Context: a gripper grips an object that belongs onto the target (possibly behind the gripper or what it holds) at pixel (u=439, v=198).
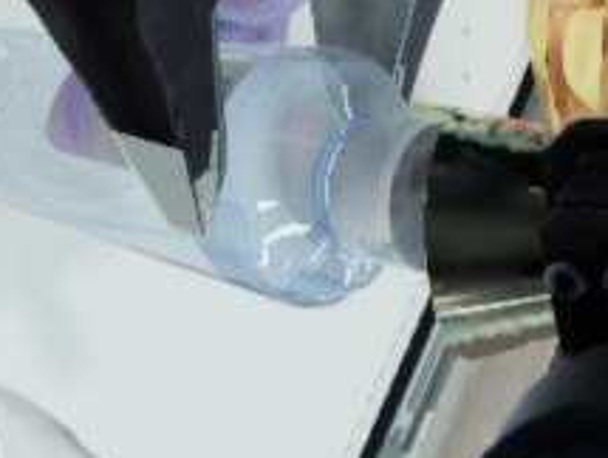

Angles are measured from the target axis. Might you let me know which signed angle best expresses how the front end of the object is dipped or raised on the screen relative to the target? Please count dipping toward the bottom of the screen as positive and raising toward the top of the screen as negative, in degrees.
+11.1°

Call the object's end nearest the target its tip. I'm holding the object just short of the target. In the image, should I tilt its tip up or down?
Up

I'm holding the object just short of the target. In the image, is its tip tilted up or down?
Down

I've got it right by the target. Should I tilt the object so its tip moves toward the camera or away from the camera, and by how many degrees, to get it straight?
Tip away from the camera, 11.6°

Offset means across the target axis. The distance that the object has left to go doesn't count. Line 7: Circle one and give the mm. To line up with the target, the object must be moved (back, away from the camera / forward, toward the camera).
Back, away from the camera, 2 mm

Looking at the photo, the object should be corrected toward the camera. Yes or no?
No

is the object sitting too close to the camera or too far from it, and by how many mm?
too close to the camera, 2 mm

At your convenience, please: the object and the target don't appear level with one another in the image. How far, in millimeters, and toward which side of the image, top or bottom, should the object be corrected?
Toward the top, 6 mm

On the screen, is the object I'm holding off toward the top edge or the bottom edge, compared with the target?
bottom
